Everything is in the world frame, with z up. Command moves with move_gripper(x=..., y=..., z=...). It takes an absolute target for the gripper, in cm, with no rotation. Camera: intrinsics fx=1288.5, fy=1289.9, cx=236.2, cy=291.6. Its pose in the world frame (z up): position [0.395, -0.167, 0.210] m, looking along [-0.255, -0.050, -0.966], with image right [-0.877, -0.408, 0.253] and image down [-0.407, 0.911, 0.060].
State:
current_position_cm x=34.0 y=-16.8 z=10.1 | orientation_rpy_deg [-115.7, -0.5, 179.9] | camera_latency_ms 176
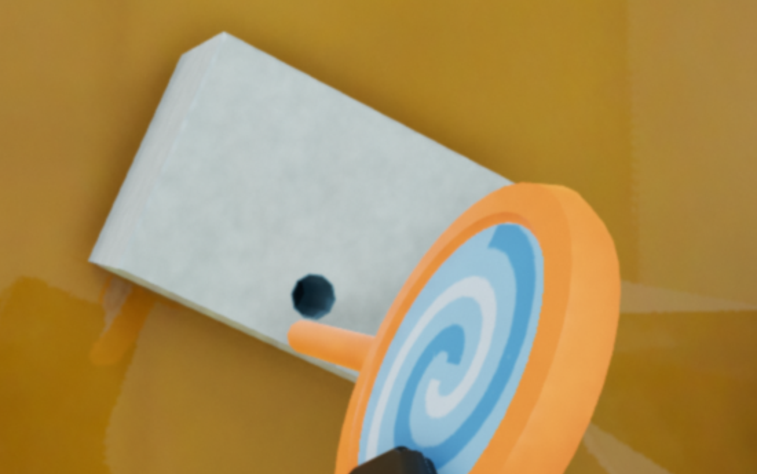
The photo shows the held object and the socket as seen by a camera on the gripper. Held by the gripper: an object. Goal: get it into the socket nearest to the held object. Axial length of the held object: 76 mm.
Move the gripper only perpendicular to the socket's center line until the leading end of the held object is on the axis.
move_gripper(x=33.7, y=-17.4, z=10.1)
